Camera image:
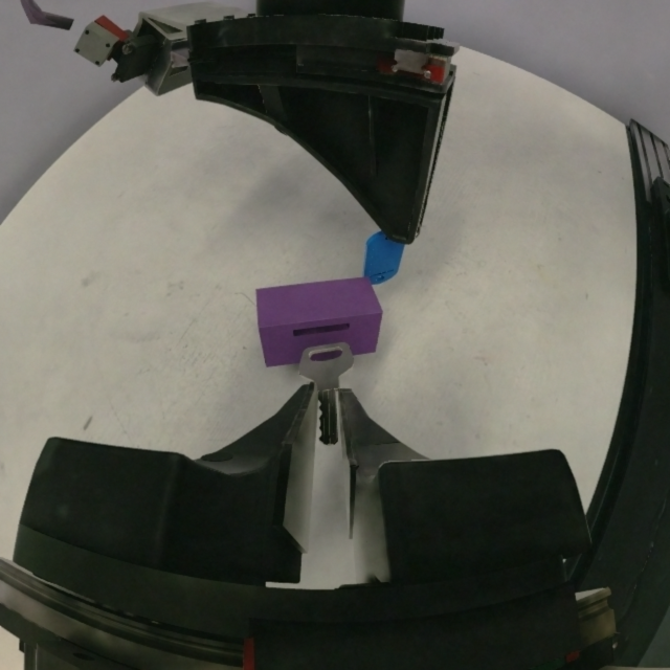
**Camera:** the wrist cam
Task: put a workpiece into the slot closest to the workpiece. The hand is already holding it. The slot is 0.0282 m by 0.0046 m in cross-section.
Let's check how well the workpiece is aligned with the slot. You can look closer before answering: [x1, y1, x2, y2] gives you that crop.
[270, 270, 470, 470]
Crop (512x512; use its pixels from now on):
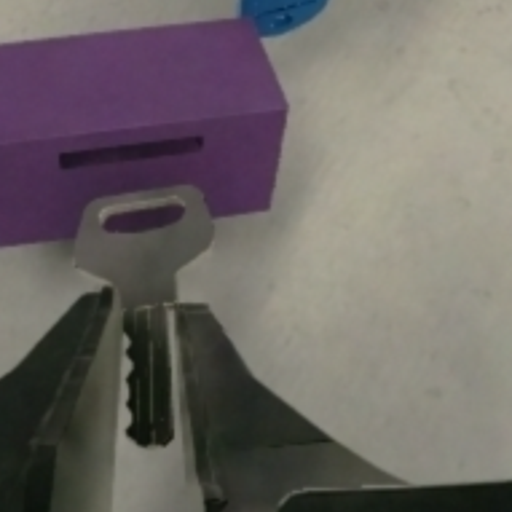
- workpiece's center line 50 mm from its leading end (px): [149, 446]
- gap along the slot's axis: 12 mm

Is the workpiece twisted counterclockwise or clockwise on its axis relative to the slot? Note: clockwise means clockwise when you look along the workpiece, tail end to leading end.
counterclockwise

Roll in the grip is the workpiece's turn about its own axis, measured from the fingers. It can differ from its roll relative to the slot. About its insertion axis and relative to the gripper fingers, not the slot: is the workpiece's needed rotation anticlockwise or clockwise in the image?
clockwise

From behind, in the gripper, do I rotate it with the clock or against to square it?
with
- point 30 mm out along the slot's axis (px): [161, 278]

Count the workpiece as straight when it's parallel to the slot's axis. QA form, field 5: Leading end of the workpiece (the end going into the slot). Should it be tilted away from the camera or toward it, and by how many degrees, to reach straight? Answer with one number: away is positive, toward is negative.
-2.2°
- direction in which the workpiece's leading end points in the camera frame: [-0.03, -0.74, 0.68]
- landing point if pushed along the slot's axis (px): [131, 145]

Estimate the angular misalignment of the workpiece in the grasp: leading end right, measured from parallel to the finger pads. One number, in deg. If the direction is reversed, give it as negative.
-1.3

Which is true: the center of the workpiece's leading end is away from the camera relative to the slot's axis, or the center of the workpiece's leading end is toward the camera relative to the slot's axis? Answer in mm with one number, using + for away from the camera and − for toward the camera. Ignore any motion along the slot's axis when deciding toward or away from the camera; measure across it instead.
-2

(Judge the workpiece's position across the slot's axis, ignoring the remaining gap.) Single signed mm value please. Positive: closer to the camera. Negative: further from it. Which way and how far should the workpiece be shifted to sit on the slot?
-2
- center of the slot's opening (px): [131, 152]
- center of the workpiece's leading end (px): [142, 194]

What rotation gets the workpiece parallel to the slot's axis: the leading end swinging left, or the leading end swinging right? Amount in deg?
left, 9.2 deg
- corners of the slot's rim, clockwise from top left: [58, 153], [203, 135], [202, 151], [59, 169]
